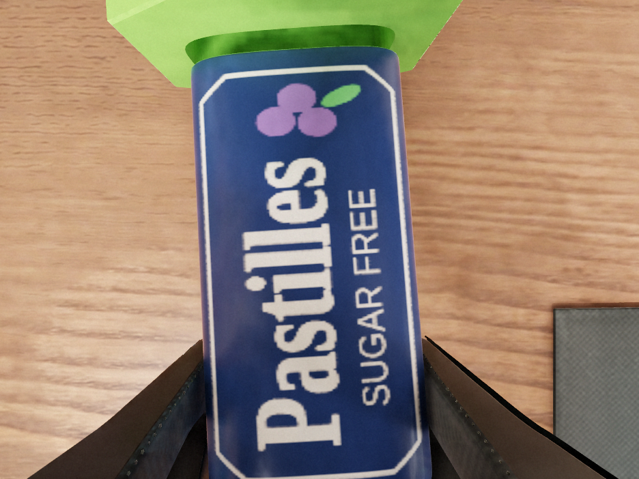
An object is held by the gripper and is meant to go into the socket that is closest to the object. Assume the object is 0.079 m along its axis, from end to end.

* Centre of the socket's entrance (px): (290, 51)
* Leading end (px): (295, 70)
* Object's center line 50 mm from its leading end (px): (310, 318)
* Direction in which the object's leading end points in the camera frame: [-0.06, -1.00, 0.07]
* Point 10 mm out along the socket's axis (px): (294, 99)
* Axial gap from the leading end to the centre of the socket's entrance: 4.6 mm
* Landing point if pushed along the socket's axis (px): (293, 48)

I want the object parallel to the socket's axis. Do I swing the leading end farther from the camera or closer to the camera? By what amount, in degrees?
Closer, 4.3 degrees

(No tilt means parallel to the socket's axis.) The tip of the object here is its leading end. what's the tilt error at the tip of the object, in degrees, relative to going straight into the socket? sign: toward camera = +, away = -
-4.3°

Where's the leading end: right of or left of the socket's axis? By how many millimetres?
Right, 0.6 mm

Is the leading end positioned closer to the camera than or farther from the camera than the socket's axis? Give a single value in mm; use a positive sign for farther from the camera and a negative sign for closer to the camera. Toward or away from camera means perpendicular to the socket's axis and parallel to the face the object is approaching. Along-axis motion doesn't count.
-1.6

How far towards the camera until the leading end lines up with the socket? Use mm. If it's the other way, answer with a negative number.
-1.6
